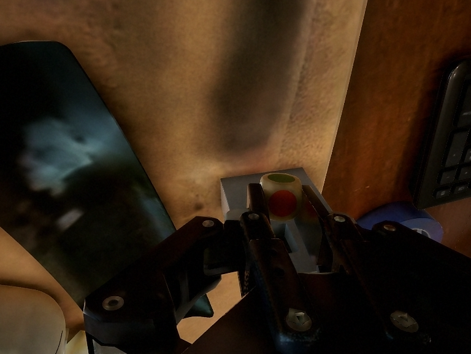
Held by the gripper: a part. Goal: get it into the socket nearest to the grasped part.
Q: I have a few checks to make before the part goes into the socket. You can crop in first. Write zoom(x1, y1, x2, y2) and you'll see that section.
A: zoom(190, 170, 330, 310)
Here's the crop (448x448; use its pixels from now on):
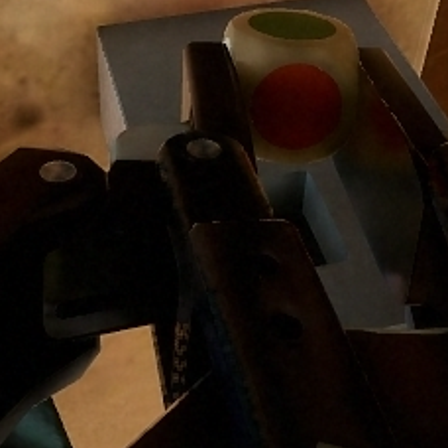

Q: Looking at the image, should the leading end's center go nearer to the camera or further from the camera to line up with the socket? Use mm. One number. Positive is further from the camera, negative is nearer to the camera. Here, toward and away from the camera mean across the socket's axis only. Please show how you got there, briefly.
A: Leading end at [280, 139], socket at [271, 222]
Gap along the axis ≈ 27.0 mm
Pushed straight in, it lands at [270, 243]
Its miss has a component of 20.3 px nearer to the camera
Scale that way ≈ 3.94 px/mm
Offset = 20.3 / 3.94 = 5.2 mm
Answer: +5.2

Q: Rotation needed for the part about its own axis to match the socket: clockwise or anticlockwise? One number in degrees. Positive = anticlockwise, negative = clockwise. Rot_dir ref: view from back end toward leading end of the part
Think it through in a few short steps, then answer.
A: Across its leading end, its midline runs from [221, 137] to [338, 141]
Matched to the socket, that would run from [223, 142] to [334, 136]
So it's rolled about 11° clockwise
Answer: +11

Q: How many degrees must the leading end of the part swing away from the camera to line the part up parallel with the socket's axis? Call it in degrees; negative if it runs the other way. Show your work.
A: If it were straight, the part would be seen about 47° from end-on
It's seen about 66° from end-on
Its back end leans 66 - 47 = 19° further from the camera, so its leading end points nearer to the camera
Answer: +19

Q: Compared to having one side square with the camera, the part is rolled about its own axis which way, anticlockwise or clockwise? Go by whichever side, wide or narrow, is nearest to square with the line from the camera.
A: Anticlockwise

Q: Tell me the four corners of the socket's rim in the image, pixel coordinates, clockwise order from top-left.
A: [196, 188], [308, 169], [352, 260], [229, 282]

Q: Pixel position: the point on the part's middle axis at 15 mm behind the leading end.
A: [288, 58]

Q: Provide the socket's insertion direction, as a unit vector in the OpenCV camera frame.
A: [0.01, 0.80, 0.60]

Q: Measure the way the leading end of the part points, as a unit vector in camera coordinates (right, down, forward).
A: [-0.05, 0.95, 0.31]

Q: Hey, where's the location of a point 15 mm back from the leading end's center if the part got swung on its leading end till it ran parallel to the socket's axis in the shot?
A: [286, 72]

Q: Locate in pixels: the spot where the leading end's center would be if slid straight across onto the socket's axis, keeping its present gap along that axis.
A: [281, 119]

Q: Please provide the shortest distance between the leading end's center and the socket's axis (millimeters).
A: 5.1
